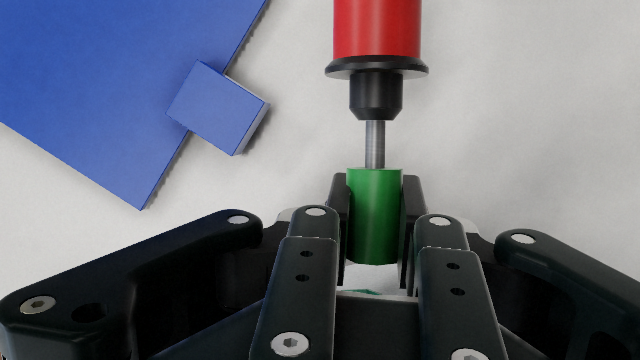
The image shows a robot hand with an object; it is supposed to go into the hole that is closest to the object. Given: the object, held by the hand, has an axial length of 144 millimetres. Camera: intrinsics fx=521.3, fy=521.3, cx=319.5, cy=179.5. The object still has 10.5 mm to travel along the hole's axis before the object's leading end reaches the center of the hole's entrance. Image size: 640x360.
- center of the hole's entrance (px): (344, 300)
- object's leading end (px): (373, 259)
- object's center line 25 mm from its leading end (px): (374, 177)
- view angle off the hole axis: 74 deg
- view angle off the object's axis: 77 deg
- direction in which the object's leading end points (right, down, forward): [-0.01, 1.00, 0.08]
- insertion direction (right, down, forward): [0.16, 0.99, 0.06]
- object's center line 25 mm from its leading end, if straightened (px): (361, 178)
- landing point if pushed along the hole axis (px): (378, 292)
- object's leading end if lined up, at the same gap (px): (339, 266)
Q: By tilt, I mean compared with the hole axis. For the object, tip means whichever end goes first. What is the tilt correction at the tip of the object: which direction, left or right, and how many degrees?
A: Right, 9°
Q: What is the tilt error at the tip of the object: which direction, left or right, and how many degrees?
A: Left, 9°
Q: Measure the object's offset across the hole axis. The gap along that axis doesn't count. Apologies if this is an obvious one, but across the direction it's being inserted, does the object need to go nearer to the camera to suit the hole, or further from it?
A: nearer
